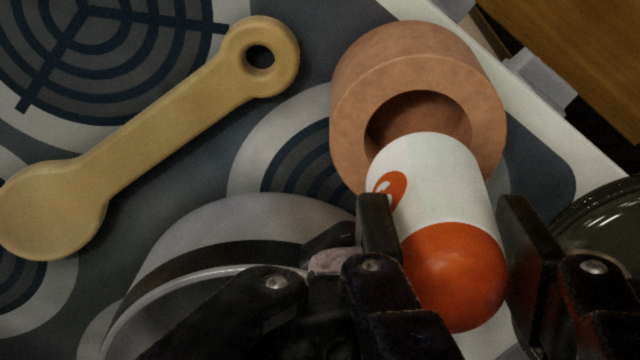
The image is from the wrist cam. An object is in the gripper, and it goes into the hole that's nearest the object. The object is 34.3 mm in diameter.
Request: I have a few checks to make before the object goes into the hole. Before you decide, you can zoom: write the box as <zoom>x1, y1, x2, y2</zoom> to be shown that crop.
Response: <zoom>310, 30, 640, 360</zoom>
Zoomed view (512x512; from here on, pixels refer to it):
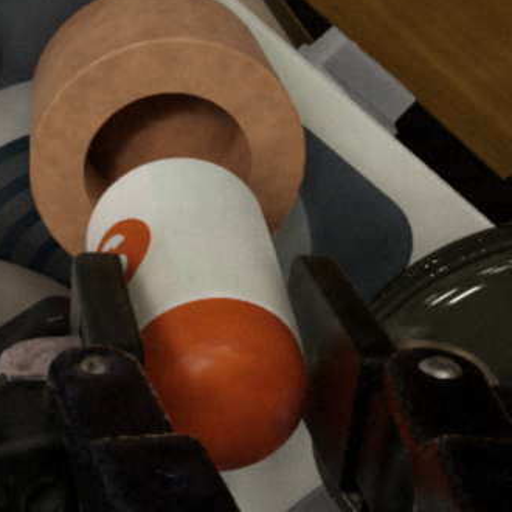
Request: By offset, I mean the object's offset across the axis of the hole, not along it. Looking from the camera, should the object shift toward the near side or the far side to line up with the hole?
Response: Near side
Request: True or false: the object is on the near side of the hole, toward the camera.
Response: False
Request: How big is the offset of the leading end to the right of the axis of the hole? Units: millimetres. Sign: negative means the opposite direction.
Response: -1.8
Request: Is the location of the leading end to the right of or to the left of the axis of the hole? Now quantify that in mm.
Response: Left, 1.8 mm
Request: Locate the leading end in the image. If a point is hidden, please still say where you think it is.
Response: (173, 233)
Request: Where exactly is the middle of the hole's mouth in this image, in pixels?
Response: (167, 171)
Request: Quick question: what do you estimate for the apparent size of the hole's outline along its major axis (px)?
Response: 169 px
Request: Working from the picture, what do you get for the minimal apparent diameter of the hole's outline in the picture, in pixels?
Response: 148 px
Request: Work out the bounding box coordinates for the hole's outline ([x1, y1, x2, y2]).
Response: [83, 92, 251, 243]
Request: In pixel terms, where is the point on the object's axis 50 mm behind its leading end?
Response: (216, 391)
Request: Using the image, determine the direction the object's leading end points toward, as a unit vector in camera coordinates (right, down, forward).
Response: [0.01, -0.48, 0.88]
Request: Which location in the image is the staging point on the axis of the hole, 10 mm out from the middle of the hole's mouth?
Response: (172, 192)
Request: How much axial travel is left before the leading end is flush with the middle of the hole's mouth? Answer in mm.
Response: 19.7 mm
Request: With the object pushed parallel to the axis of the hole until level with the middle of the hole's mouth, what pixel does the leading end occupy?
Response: (162, 187)
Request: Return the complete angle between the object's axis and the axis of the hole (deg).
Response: 0.9°
